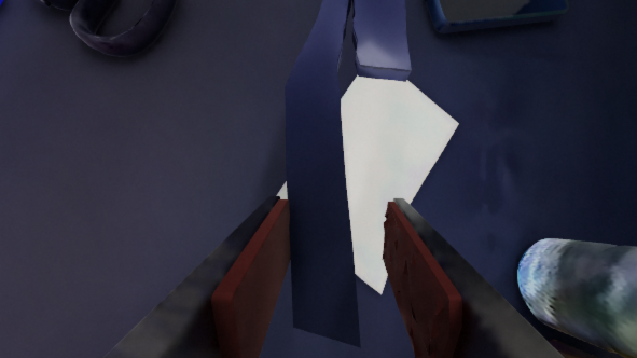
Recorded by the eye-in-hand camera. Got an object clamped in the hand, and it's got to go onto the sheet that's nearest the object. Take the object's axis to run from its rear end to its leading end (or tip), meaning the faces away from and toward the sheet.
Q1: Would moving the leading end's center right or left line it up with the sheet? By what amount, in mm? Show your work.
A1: Leading end at (341, 120), sheet at (376, 165)
Gap along the axis ≈ 89.7 mm
Pushed straight on, it lands at (313, 170)
Its miss has a component of 62.5 px left
Scale that way ≈ 1.24 px/mm
Offset = 62.5 / 1.24 = 50.4 mm
Answer: right, 50.4 mm
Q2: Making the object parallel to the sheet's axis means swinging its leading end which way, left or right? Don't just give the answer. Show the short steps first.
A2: Leading end at (341, 120)
10 mm back along its center line: (341, 107)
If it were straight, that would be at (347, 108)
The difference has a component of 6.6 px left
At about 2.95 px/mm, that's 6.6 / 2.95 = 2.2 mm
Its rear end leans asin(2.2 / 10) = 13° that way, so its leading end points right
Answer: left
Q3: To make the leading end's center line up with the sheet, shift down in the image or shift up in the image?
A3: up
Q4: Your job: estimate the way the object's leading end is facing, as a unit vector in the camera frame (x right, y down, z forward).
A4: [0.00, 0.11, 0.99]
